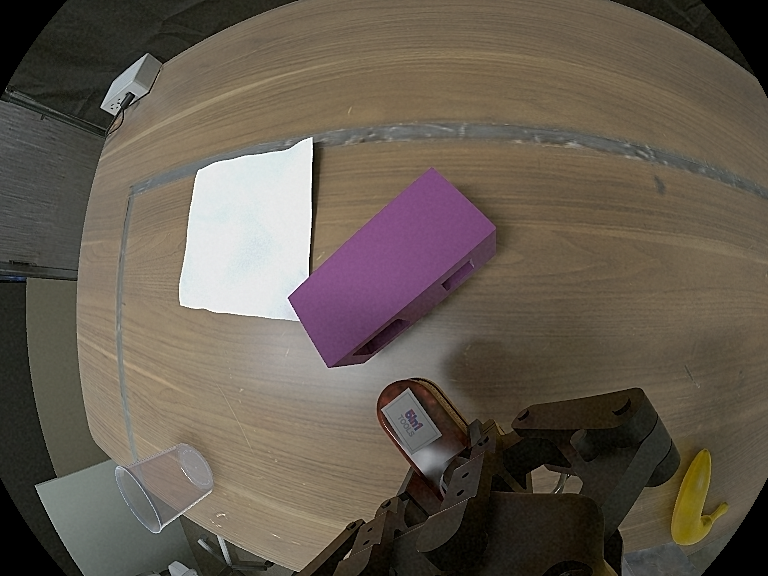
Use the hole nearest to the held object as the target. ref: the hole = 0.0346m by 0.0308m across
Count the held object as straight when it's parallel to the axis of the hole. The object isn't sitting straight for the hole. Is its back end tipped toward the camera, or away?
Toward
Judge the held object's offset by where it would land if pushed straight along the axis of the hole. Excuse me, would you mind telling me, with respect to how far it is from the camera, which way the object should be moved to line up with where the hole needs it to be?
Farther from the camera
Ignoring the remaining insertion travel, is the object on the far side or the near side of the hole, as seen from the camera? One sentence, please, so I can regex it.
It is on the near side.
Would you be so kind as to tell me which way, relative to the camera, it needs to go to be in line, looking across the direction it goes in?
Away from the camera
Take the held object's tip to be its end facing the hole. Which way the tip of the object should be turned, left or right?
It should be turned to the right.
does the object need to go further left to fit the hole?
no
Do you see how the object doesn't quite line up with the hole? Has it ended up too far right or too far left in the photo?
It's ended up too far left.
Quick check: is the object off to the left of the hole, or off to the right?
It's off to the left.
